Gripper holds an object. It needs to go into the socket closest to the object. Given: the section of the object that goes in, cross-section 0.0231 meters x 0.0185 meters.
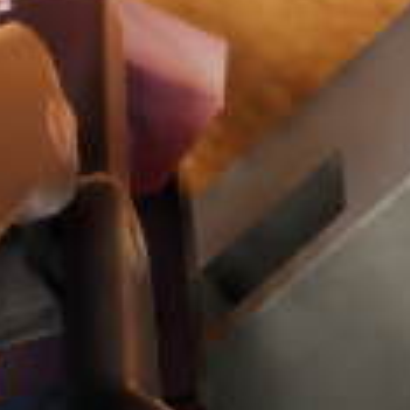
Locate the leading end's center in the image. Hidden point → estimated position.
(171, 146)
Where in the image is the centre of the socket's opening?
(268, 243)
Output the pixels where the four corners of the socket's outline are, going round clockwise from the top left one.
(200, 270), (343, 144), (345, 211), (186, 349)
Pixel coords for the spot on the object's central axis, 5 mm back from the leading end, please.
(135, 123)
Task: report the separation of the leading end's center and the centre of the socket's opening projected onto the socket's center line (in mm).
14.9 mm
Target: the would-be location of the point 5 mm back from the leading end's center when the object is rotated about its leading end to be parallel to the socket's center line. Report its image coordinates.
(141, 116)
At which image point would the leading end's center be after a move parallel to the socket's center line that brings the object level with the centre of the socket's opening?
(260, 238)
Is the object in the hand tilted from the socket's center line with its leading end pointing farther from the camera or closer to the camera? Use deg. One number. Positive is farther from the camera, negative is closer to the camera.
0.4
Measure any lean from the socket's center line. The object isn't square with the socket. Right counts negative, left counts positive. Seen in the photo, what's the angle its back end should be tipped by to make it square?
-12.7°
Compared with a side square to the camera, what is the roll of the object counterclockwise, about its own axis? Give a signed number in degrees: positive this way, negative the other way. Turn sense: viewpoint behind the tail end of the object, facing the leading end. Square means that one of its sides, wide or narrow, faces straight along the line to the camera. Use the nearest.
-23.5
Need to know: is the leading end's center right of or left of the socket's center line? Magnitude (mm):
Left, 0.2 mm
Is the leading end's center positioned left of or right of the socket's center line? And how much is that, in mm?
Left, 0.2 mm
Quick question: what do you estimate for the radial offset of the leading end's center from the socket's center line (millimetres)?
3.4 mm
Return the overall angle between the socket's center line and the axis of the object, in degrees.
12.7°
